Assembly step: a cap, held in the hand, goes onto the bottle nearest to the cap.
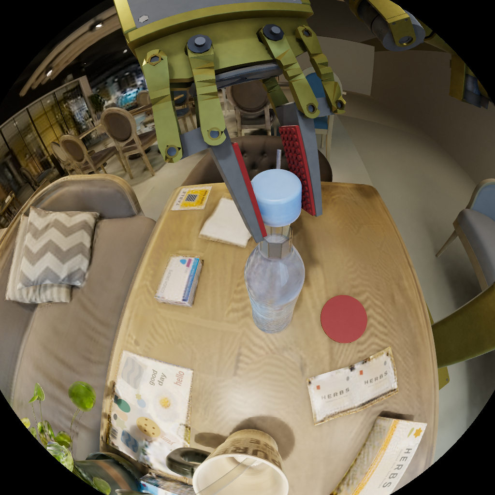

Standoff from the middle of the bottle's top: 22.6 mm
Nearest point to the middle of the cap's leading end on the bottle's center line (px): (276, 208)
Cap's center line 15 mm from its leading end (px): (275, 192)
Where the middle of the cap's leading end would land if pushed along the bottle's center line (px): (276, 231)
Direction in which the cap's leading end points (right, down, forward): [0.16, 0.51, 0.84]
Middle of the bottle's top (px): (276, 231)
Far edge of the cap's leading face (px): (277, 192)
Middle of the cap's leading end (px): (277, 208)
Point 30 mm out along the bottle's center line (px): (276, 200)
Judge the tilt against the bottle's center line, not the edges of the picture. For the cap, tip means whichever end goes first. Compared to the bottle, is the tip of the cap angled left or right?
Right.
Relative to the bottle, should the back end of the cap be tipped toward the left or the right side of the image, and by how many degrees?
Toward the right side, 3.4 degrees
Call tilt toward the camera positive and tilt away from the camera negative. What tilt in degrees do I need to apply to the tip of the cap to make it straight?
+6.6°
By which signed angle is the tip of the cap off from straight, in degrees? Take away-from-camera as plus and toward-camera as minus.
+6.6°
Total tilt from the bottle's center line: 7.4 deg
